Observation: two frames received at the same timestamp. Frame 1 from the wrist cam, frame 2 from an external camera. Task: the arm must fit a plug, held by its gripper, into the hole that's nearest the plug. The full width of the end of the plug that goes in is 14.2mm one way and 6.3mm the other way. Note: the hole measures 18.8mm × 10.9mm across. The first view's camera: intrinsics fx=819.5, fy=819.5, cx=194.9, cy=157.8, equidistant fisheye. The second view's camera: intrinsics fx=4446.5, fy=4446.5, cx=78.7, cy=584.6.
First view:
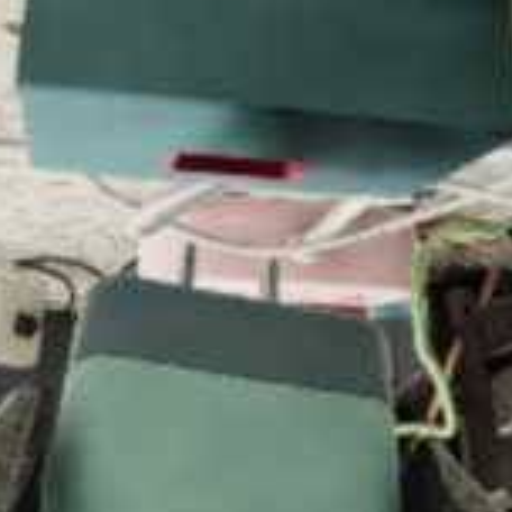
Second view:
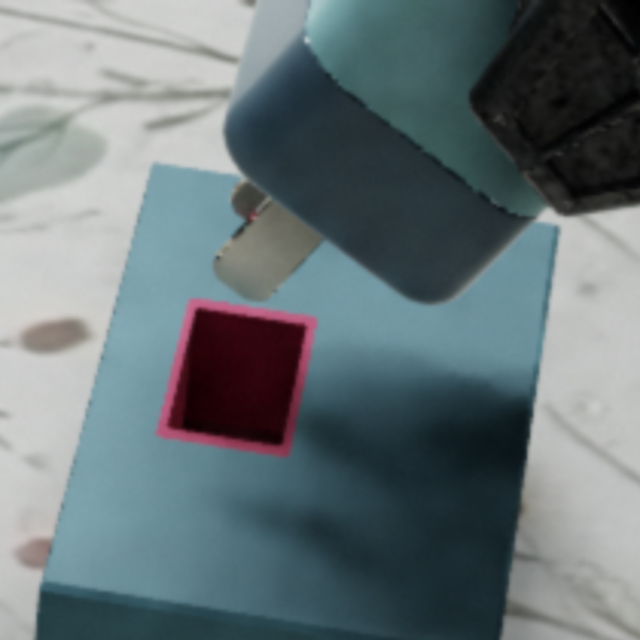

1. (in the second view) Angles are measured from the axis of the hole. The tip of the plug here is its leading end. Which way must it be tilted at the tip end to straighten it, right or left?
right
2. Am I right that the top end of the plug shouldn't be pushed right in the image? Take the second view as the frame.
Yes
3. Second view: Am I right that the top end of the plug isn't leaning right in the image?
No
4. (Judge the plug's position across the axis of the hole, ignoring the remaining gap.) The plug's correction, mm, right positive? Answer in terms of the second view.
1.1 mm
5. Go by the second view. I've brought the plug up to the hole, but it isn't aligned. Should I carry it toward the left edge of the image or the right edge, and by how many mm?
The right edge, 1.1 mm
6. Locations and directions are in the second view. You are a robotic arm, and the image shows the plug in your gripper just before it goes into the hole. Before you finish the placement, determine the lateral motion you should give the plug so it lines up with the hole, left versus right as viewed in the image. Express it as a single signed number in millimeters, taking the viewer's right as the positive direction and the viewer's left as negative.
+1.1 mm
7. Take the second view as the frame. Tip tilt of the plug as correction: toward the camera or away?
As correction, the tip should be tilted 5° away from the camera.
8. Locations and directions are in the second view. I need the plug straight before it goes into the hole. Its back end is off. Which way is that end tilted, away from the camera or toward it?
Away from the camera.
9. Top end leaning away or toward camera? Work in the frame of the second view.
away
